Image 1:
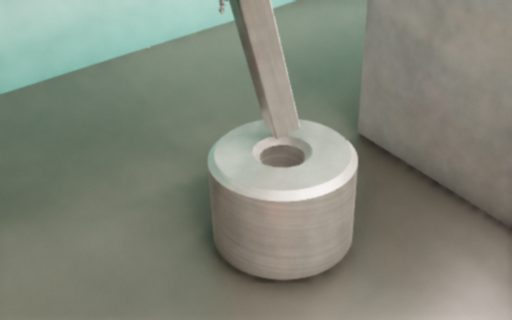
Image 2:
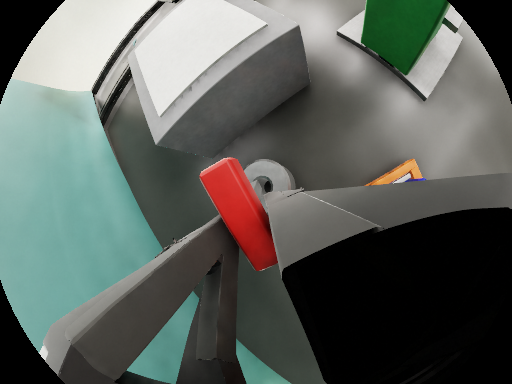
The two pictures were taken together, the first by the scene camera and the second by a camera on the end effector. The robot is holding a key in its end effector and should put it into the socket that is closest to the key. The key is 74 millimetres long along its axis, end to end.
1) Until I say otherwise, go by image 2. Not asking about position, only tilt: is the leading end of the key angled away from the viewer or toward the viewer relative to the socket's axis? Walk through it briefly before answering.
Leading end at [255, 186]
50 mm back along its center line: [248, 204]
If it were straight, that would be at [221, 185]
The difference has a component of 25.8 px toward the viewer
At about 1.84 px/mm, that's 25.8 / 1.84 = 14.0 mm
Its back end leans asin(14.0 / 50) = 16° that way, so its leading end points away from the viewer
Final answer: Away
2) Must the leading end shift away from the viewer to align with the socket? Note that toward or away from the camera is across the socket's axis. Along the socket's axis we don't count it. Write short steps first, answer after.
Image 2: leading end at [255, 186], socket at [262, 187]
Image 1: leading end at [282, 127], socket at [282, 151]
Let g be the gap along the axis, d the offset away from image 2's camera, and s the offset downward in image 2
s ≈ -0.1 mm
In image 2 it looks 5.2 mm out along the axis: 0.3 g + 0.95 d = 5.2
In image 1 it looks 7.0 mm out along the axis: 0.85 g + 0.53 d + 0.01 s = 7.0
Solving: g = 6.0 mm, d = 3.6 mm
Final answer: No
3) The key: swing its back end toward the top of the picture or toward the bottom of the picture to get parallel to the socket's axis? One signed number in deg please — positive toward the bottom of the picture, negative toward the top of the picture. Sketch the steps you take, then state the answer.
Leading end at [255, 186]
50 mm back along its center line: [248, 204]
If it were straight, that would be at [221, 185]
The difference has a component of 17.6 px toward the bottom of the picture
At about 2.05 px/mm, that's 17.6 / 2.05 = 8.6 mm
Its back end leans asin(8.6 / 50) = 10° that way, so its leading end points toward the top of the picture
Final answer: -10
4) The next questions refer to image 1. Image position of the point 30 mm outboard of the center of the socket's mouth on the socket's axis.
[282, 55]
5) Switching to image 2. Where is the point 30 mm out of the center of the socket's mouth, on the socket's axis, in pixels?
[247, 186]
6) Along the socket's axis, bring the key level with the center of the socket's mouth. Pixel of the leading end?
[257, 186]
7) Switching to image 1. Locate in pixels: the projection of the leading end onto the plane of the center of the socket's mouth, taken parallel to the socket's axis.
[282, 144]
